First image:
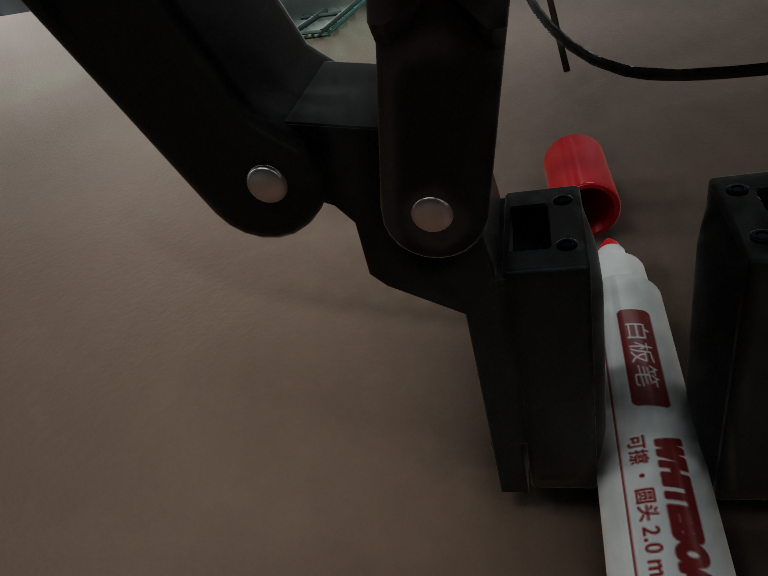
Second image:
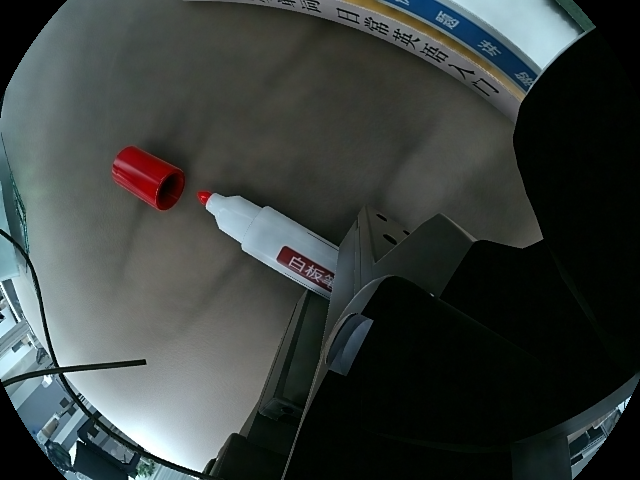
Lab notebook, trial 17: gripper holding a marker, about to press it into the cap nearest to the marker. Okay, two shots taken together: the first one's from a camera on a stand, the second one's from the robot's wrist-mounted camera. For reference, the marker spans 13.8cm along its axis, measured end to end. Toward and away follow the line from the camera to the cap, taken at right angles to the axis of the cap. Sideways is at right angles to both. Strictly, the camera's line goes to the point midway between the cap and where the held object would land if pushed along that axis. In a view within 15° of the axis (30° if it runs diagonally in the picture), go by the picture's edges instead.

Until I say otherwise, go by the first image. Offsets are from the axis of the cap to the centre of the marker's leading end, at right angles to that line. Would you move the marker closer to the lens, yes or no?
Yes

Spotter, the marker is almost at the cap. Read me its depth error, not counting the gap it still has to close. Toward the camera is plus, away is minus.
-2.4 mm

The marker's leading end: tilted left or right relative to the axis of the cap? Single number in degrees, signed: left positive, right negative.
-3

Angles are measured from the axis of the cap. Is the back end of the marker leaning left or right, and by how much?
Left, 3°
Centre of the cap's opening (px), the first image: [587, 211]
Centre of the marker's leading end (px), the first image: [608, 240]
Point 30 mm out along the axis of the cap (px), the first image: [606, 283]
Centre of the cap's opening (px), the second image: [171, 190]
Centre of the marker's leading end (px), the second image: [198, 193]
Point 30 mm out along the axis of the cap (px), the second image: [237, 226]
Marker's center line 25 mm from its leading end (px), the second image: [257, 228]
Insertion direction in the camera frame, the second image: [-0.89, -0.45, -0.04]
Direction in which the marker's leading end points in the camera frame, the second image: [-0.86, -0.50, -0.05]
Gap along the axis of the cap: 11.4 mm
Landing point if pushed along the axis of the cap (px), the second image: [176, 181]
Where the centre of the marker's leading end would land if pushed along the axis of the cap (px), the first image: [600, 216]

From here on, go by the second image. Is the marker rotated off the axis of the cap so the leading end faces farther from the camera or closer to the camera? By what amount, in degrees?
1° closer

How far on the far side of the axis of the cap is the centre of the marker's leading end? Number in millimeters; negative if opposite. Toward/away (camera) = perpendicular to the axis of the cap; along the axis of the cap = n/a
0.1
